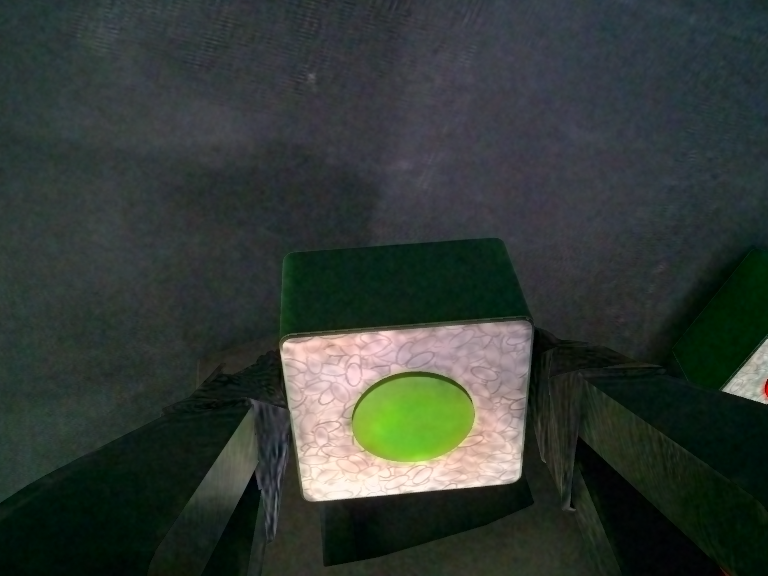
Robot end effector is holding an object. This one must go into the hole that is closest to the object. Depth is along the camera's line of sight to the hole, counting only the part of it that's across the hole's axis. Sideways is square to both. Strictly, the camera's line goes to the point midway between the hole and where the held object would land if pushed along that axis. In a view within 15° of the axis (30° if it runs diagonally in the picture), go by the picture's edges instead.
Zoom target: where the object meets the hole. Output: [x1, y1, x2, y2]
[200, 176, 600, 576]
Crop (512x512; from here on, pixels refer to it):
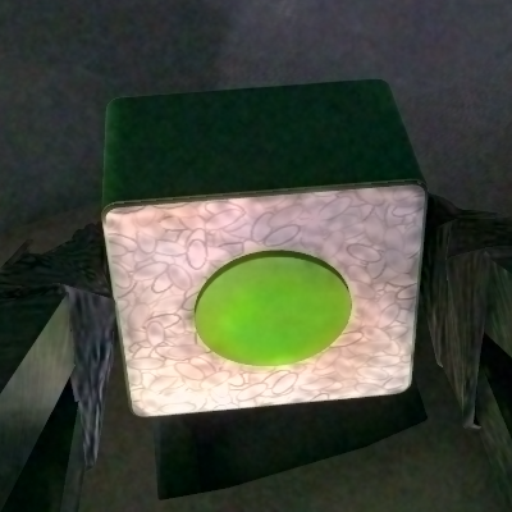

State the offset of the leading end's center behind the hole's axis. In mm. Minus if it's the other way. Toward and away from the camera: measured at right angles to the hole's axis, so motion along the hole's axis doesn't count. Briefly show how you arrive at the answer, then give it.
Leading end at (263,346), hole at (278,392)
Gap along the axis ≈ 13.8 mm
Pushed straight in, it lands at (290,399)
Its miss has a component of 11.6 px toward the viewer
Scale that way ≈ 5.54 px/mm
Offset = 11.6 / 5.54 = 2.1 mm
So: -2.1

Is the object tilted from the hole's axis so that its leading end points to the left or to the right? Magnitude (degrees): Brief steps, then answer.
Leading end at (263,346)
30 mm back along its center line: (257,181)
If it were straight, that would be at (191,208)
The difference has a component of 71.4 px to the right
At about 8.11 px/mm, that's 71.4 / 8.11 = 8.8 mm
Its tail end leans asin(8.8 / 30) = 17° that way, so its leading end points to the left
So: 17° left

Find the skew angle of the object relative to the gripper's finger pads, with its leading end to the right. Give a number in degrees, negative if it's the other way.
1

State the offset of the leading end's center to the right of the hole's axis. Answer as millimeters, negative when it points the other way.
1.2

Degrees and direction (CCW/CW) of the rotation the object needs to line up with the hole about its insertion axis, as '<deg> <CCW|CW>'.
2 CCW

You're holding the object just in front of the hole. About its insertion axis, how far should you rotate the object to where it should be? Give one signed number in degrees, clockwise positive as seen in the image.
-2°

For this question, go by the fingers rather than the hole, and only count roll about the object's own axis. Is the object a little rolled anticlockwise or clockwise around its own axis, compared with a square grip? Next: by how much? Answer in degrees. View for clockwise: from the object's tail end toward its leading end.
1° anticlockwise
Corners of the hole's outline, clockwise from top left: (146,362), (387,286), (430,427), (159,508)
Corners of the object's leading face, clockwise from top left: (130,303), (380,281), (410,394), (131,420)
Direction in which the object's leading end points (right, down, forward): [0.04, 0.79, 0.61]
